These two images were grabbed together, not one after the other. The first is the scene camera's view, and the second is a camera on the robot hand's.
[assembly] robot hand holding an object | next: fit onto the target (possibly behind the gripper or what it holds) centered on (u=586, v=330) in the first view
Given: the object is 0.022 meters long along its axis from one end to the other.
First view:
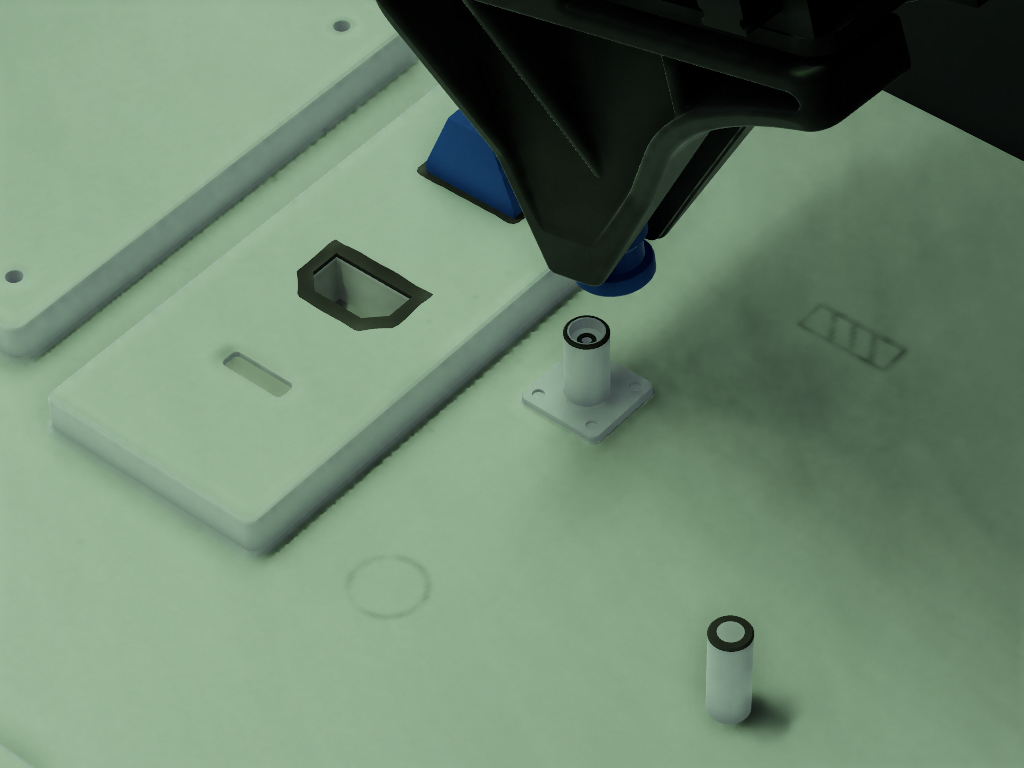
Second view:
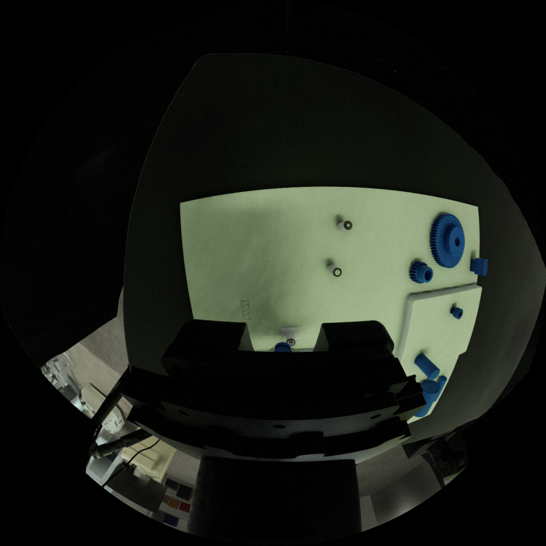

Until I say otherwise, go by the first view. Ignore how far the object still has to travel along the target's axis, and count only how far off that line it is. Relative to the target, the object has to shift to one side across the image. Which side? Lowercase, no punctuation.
left

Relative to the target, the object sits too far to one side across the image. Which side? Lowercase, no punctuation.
right

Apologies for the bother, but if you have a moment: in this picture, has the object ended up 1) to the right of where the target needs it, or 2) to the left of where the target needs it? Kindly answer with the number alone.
1

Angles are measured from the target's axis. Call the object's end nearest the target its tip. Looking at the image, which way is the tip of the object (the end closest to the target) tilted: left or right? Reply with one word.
right

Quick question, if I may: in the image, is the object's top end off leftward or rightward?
It is off 5° leftward.

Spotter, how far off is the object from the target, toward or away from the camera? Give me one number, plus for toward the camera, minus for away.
-6 mm

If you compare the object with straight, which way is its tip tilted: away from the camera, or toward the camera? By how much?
Toward the camera, 5 degrees
